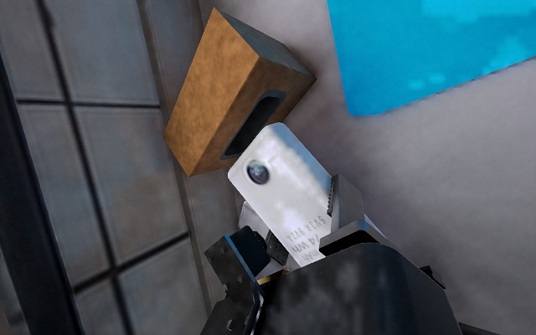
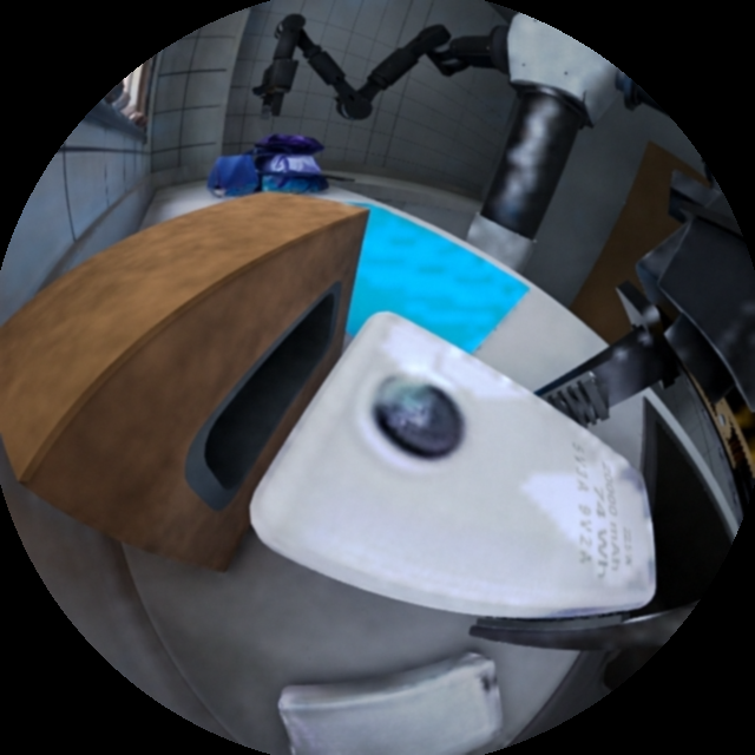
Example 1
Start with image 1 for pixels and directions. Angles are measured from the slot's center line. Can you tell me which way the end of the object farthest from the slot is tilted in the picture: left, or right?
Right
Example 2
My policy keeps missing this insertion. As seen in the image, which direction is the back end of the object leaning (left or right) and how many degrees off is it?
Right, 3 degrees
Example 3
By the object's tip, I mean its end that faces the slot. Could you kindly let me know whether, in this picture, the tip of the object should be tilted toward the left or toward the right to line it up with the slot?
The tip should be tilted toward the right.
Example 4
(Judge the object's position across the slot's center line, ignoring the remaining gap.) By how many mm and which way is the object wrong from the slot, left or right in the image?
10.7 mm left
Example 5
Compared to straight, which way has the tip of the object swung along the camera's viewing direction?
Toward the camera
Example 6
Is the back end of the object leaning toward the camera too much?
No
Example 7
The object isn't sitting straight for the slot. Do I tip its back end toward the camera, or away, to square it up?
Toward
